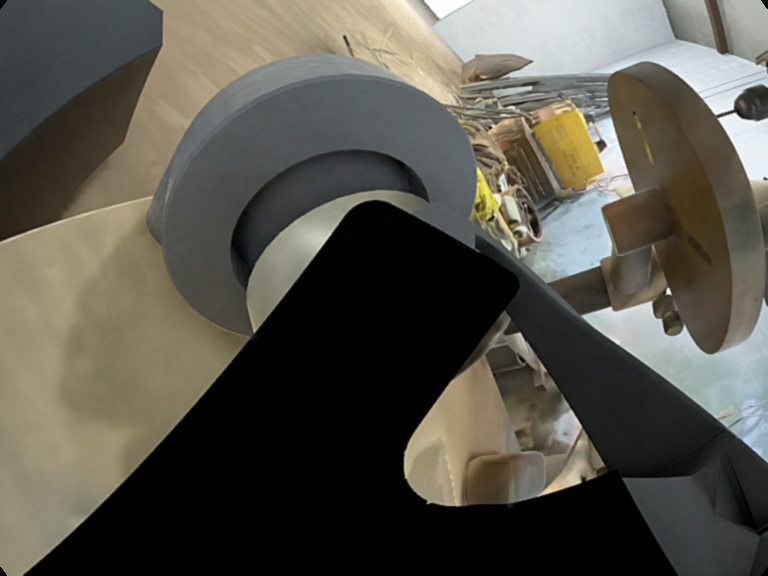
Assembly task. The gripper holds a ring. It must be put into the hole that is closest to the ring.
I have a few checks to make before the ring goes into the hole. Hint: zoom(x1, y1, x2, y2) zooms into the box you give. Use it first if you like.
zoom(180, 70, 520, 410)
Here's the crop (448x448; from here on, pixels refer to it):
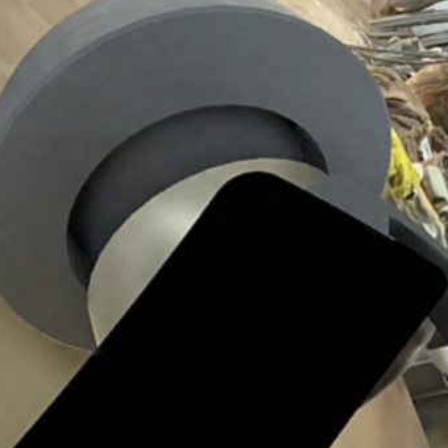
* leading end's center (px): (228, 278)
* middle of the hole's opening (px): (206, 230)
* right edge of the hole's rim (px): (328, 175)
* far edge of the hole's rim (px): (239, 299)
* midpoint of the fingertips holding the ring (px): (277, 316)
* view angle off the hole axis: 47°
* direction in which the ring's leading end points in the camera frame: [-0.43, -0.73, 0.53]
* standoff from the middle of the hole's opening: 11.7 mm
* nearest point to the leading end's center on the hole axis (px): (225, 271)
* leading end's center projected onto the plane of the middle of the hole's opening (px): (209, 238)
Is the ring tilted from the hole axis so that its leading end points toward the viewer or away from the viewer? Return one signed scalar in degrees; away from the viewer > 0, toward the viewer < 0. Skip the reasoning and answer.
-1
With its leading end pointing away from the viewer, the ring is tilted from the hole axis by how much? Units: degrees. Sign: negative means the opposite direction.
-1
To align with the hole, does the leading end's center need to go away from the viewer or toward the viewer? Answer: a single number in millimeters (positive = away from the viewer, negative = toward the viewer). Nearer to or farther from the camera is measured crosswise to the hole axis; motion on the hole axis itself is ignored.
-2.5
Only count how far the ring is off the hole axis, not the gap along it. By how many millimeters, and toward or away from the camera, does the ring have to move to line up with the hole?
2.5 mm toward the camera.
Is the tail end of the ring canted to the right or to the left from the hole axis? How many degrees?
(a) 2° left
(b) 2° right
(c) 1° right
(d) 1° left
b
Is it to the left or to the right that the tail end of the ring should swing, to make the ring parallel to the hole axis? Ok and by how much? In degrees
2° left
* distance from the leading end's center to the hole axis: 2.5 mm
